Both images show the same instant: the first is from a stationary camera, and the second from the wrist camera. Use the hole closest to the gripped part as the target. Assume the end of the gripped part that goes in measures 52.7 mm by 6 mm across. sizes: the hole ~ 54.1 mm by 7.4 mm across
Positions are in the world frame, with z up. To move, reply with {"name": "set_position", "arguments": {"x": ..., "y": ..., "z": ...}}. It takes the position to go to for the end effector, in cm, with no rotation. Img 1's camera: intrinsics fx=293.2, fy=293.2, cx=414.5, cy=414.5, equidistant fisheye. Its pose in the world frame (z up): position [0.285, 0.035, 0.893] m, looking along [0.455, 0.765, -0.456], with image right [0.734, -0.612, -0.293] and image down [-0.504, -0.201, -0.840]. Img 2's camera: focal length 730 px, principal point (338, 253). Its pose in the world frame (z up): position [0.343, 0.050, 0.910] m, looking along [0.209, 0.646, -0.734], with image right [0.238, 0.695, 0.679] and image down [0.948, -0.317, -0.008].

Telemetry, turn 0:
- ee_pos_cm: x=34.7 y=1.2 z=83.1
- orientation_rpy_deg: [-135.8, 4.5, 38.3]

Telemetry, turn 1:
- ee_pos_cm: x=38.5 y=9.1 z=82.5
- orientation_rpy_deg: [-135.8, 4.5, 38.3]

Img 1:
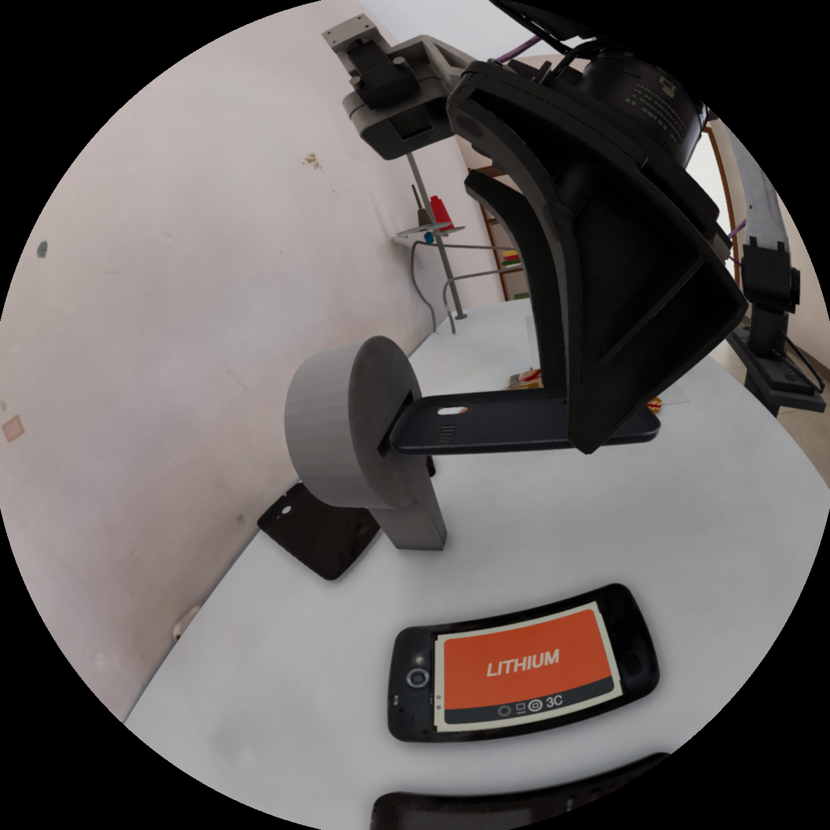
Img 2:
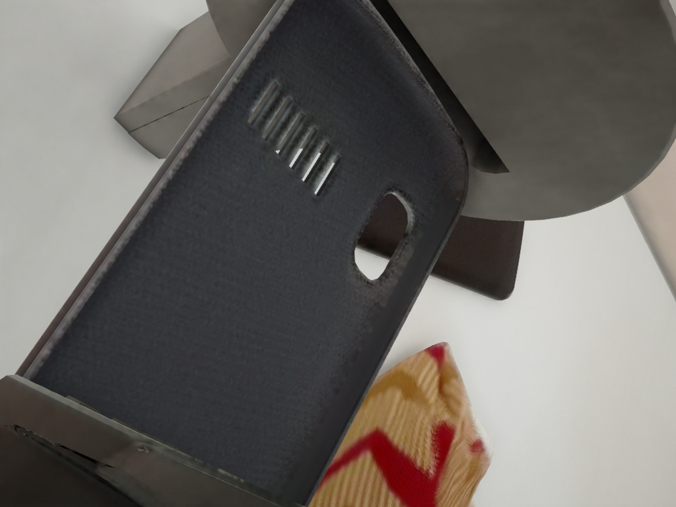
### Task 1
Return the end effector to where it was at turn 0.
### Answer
{"name": "set_position", "arguments": {"x": 34.7, "y": 1.2, "z": 83.1}}
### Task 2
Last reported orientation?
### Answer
[-135.8, 4.5, 38.3]
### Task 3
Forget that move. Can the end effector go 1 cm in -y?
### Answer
{"name": "set_position", "arguments": {"x": 38.5, "y": 8.1, "z": 82.5}}
